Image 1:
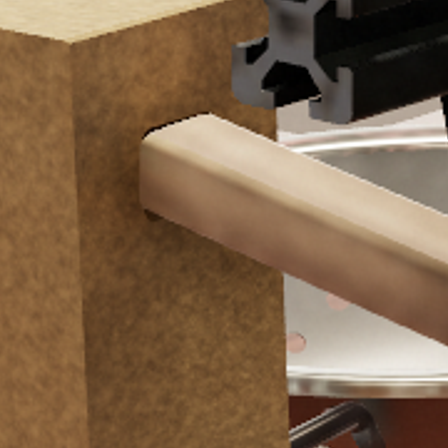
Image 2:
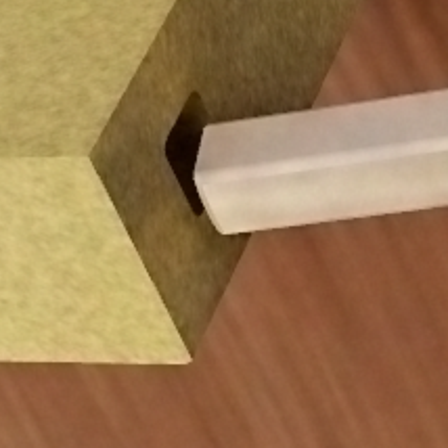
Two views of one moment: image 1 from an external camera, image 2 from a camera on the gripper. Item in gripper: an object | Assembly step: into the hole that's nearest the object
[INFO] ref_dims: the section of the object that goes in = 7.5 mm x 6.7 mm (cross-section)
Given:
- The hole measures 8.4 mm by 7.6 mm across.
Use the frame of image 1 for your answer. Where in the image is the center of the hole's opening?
(180, 166)

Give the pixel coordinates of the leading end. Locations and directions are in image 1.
(170, 158)

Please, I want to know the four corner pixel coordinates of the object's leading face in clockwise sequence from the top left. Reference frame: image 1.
(136, 133), (204, 106), (202, 182), (135, 209)

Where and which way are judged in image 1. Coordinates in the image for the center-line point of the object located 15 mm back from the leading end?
(308, 217)

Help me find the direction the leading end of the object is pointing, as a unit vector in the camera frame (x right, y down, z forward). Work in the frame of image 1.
[-0.67, -0.29, 0.69]

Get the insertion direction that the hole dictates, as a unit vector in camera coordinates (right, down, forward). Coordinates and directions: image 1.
[-0.67, -0.14, 0.73]

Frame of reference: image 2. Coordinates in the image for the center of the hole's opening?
(196, 153)

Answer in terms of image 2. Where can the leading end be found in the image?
(207, 180)

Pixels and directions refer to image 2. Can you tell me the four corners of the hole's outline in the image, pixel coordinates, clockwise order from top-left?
(194, 85), (229, 159), (197, 222), (161, 147)

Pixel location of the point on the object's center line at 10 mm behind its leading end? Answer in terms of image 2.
(320, 166)

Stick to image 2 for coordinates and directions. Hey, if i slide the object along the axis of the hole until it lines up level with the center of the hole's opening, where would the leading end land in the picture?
(199, 180)

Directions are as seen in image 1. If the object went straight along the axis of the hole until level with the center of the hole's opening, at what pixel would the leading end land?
(162, 156)

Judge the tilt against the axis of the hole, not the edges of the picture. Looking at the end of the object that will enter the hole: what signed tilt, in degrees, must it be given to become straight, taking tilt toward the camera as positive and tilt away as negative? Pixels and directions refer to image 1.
-2.5°

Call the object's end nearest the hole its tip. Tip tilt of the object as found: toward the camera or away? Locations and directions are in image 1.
As found, the tip is tilted 2.5° toward the camera.

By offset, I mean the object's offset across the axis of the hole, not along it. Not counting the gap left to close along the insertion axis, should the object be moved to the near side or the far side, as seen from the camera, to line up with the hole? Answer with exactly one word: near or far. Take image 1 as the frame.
far

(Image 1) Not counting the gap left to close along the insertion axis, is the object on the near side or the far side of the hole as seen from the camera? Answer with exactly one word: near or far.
near

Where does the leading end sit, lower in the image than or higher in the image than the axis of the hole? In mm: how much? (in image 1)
0.5 mm higher

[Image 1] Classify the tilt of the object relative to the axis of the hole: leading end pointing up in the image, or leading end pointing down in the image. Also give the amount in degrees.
8.7° up

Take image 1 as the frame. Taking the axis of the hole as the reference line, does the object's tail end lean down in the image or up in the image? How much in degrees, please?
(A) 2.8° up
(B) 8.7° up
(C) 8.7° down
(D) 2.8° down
C

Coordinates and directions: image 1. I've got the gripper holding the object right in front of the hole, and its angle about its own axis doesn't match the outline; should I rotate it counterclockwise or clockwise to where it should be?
Rotate it 4.7° clockwise.

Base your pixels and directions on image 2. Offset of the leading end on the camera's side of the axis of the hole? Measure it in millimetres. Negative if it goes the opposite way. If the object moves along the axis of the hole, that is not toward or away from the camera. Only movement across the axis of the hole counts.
-0.4

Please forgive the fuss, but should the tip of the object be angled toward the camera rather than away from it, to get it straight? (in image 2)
No

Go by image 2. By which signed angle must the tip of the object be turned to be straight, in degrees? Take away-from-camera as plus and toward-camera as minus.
+7.1°
